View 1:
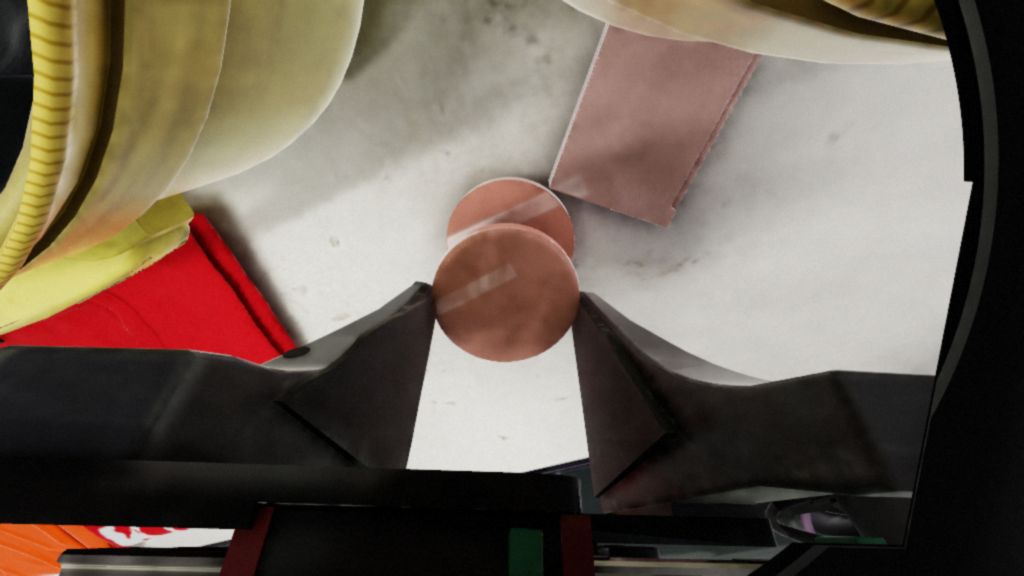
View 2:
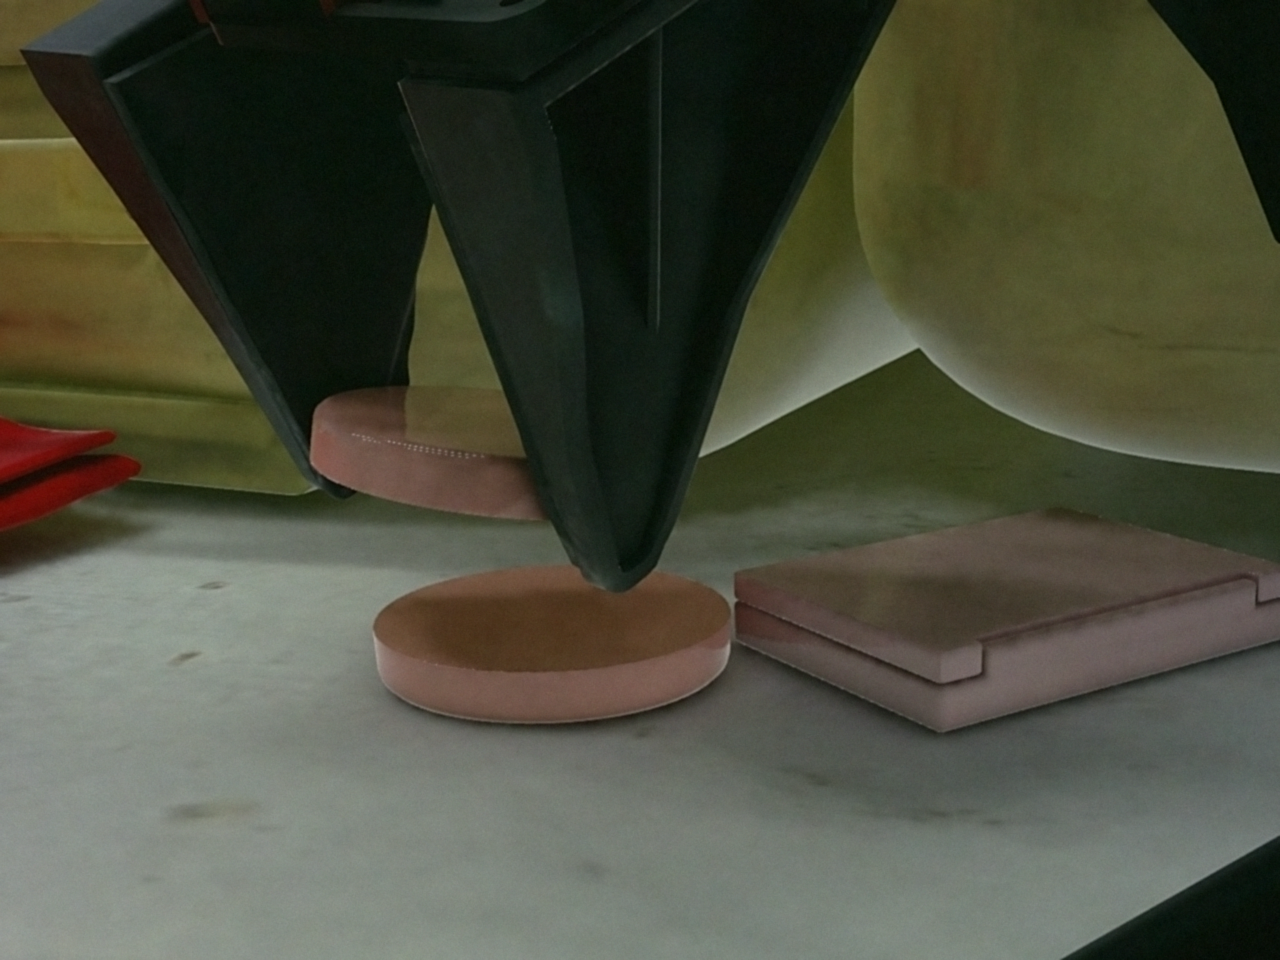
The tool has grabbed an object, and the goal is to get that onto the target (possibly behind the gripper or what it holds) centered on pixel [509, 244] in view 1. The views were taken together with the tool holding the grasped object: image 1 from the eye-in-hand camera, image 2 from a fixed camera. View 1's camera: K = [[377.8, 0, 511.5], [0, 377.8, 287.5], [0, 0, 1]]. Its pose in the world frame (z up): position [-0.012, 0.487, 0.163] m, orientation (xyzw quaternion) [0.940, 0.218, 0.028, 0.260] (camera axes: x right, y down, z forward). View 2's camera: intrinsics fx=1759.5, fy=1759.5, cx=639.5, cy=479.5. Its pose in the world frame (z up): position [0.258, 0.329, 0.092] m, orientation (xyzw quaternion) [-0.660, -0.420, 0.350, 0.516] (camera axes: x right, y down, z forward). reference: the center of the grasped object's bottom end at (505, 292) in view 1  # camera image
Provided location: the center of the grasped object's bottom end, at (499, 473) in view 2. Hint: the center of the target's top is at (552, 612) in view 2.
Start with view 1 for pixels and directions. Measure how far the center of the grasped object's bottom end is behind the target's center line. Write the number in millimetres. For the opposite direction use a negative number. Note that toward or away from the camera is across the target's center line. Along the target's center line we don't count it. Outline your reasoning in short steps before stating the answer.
View 1: leading end at (505, 292), target at (509, 244)
View 2: leading end at (499, 473), target at (552, 612)
Let g be the gap along the axis, d the offset away from view 1's camera, and s the offset to the right in view 1
s ≈ 1.3 mm
In view 1 it looks 19.1 mm out along the axis: 0.4 g + 0.91 d - 0.01 s = 19.1
In view 2 it looks 21.4 mm out along the axis: 0.96 g - 0.18 d - 0.23 s = 21.4
Solving: g = 24.5 mm, d = 10.2 mm
Answer: 10.2
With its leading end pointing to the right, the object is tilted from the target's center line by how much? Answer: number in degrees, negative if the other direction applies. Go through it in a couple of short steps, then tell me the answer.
Leading end at (505, 292)
10 mm back along its center line: (506, 303)
If it were straight, that would be at (503, 306)
The difference has a component of 2.1 px to the right
At about 2.66 px/mm, that's 2.1 / 2.66 = 0.8 mm
Its tail end leans asin(0.8 / 10) = 5° that way, so its leading end points to the left
Answer: -5
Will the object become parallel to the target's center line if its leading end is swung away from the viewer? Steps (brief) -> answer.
If it were straight, the object would be seen about 31° from end-on
It's seen about 25° from end-on
Its tail end leans 31 - 25 = 6° toward the viewer, so its leading end points away from the viewer
Answer: no
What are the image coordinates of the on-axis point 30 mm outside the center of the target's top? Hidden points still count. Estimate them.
(504, 276)
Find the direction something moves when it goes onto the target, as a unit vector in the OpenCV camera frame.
[0.06, -0.50, 0.86]
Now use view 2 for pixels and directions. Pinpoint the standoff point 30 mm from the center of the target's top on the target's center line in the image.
(544, 427)
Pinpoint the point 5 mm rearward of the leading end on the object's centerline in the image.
(502, 441)
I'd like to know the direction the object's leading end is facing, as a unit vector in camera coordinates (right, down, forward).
[-0.11, 0.97, 0.21]
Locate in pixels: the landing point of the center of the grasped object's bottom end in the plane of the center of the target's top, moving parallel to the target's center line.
(506, 628)
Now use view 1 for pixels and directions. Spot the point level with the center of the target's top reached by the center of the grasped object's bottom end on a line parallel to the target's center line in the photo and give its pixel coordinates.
(509, 265)
